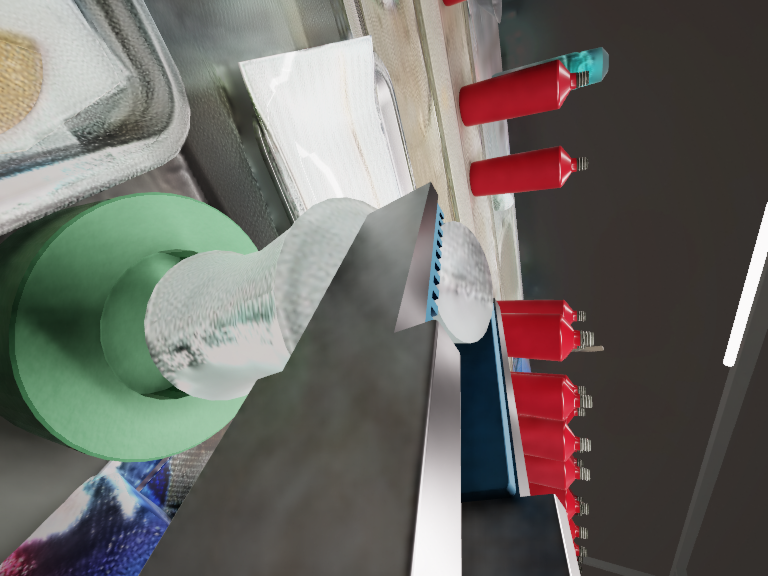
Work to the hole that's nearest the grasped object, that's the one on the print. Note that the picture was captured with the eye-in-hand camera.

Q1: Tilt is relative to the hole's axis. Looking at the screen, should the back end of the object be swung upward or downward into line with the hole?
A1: downward
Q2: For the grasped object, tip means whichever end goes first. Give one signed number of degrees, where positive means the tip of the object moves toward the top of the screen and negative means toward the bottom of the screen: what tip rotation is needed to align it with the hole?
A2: 6
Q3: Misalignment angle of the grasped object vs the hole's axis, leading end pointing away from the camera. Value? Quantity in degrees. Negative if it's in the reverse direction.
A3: 15
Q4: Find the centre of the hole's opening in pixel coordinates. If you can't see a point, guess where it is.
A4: [184, 323]
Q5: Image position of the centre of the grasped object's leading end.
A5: [229, 323]
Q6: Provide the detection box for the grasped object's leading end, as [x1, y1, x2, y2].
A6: [145, 250, 292, 400]
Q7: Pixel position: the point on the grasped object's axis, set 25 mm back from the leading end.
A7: [261, 317]
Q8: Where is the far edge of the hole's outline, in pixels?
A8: [243, 325]
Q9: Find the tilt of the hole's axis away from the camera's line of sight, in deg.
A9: 34
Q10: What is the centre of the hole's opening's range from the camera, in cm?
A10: 18.5 cm
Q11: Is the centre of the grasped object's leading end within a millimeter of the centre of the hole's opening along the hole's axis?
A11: No
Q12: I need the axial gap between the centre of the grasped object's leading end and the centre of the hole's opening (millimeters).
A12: 27
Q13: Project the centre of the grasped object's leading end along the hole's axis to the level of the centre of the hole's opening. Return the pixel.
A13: [187, 321]
